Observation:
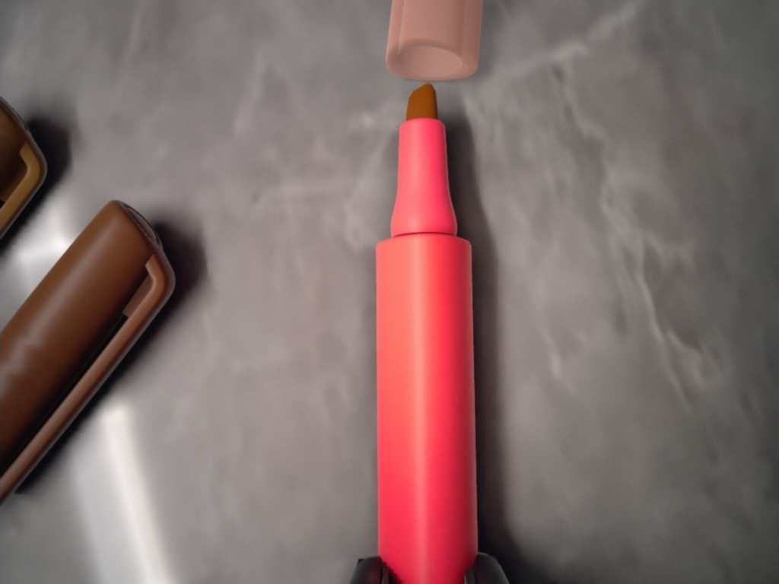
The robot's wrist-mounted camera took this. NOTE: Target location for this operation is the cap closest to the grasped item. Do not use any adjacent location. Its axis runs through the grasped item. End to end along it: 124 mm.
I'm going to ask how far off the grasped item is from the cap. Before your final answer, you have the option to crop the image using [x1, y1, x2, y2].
[300, 0, 560, 260]
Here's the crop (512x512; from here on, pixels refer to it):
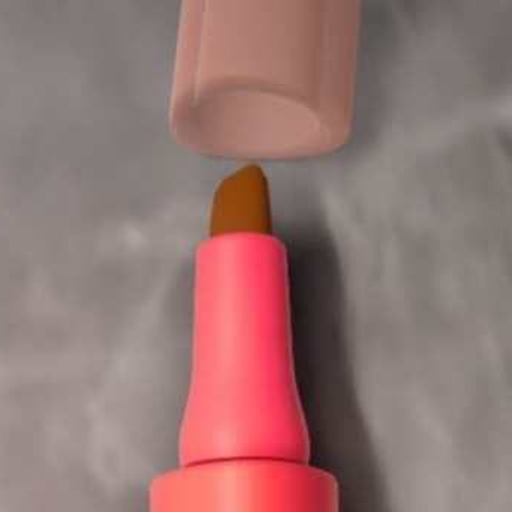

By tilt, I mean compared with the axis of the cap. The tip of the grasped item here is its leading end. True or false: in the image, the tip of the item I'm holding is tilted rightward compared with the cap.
False

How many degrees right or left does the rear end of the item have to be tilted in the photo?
6° left.

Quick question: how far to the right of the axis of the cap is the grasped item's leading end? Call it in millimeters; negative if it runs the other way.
0

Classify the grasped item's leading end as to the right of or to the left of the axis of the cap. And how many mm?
0 mm

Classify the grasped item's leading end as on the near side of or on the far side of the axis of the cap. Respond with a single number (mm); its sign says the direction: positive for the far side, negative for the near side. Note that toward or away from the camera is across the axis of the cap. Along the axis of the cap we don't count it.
-2
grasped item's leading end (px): [245, 163]
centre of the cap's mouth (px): [254, 123]
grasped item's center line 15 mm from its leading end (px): [247, 339]
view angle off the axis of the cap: 65 deg
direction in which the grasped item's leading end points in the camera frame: [-0.01, -1.00, 0.09]
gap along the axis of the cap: 4 mm
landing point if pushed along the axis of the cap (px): [250, 113]
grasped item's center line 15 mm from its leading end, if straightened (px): [228, 339]
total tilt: 6 deg
